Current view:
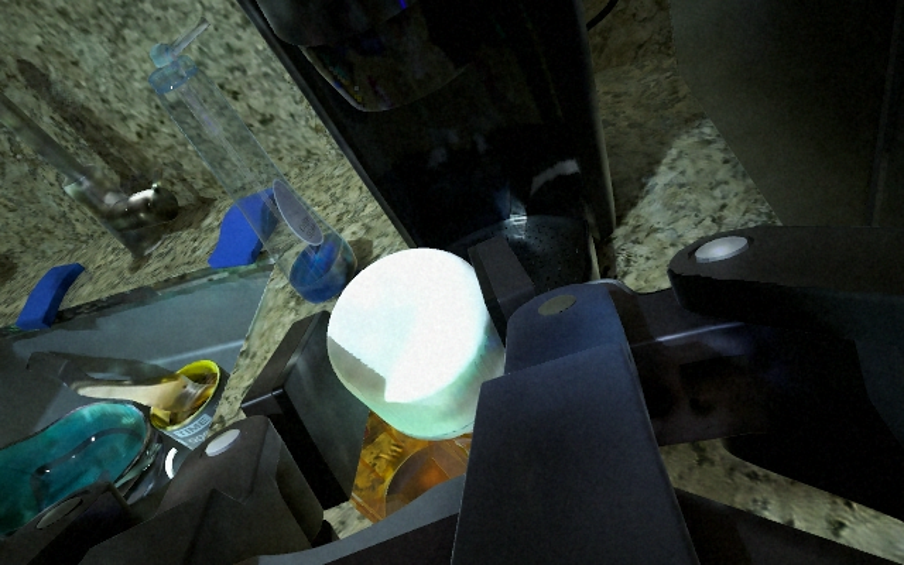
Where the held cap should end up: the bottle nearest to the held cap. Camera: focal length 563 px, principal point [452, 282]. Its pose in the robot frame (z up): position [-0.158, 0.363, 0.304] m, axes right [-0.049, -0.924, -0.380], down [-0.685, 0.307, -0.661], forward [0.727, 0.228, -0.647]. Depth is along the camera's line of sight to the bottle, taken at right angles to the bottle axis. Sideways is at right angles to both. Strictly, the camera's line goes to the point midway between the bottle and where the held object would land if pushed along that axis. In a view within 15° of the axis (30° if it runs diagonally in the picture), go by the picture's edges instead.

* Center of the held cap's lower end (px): [440, 366]
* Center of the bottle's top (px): [382, 448]
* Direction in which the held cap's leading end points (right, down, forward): [0.22, 0.48, 0.85]
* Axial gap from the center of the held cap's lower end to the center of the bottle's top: 10 mm
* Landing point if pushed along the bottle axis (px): [458, 392]
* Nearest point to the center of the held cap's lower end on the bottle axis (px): [360, 426]

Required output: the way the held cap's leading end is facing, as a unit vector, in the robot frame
[0.28, 0.14, -0.95]

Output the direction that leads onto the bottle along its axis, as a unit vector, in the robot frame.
[0.00, 0.00, -1.00]

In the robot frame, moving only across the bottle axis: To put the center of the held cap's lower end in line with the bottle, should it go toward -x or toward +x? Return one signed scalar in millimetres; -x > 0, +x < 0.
9

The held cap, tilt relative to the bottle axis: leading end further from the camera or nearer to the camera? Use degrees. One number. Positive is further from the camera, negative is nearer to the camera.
17.8

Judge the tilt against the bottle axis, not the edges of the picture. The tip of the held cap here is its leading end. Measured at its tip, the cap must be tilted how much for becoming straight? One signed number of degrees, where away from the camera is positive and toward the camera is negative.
-17.8°

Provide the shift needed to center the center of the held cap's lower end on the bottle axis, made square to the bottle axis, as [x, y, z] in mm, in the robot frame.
[-9.2, 18.7, 0.0]
